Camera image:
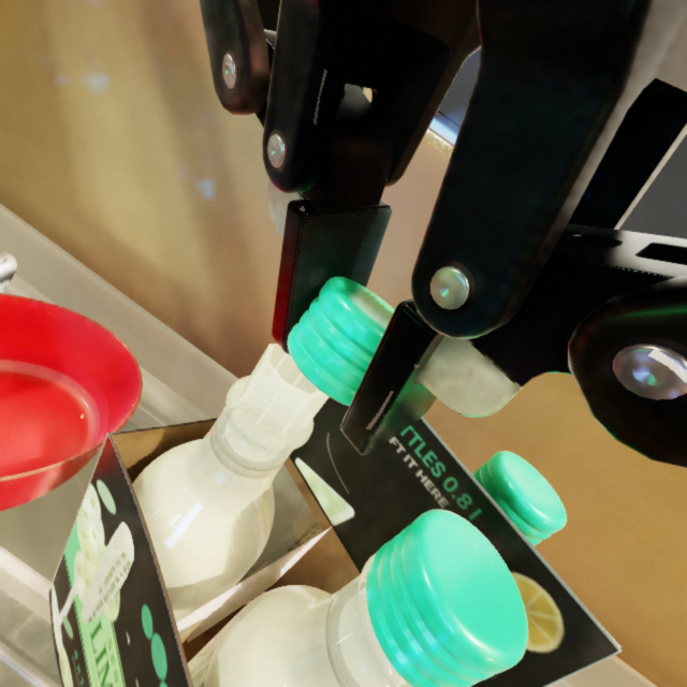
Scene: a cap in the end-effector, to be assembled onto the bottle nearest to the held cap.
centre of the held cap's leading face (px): (333, 368)
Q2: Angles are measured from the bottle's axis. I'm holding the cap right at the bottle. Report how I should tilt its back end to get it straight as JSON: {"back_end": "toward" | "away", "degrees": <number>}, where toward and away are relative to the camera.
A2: {"back_end": "toward", "degrees": 5}
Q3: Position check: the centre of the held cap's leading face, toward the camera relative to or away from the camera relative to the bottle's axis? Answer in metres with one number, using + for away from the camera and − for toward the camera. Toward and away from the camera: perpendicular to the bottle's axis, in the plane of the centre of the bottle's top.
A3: -0.0058
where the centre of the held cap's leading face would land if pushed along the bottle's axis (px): (314, 394)
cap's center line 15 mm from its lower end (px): (373, 319)
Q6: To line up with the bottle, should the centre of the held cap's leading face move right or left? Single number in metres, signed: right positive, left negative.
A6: -0.0065
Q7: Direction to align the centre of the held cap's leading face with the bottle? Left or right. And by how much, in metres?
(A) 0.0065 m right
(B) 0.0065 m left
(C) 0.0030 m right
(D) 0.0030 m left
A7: B
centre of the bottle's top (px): (300, 368)
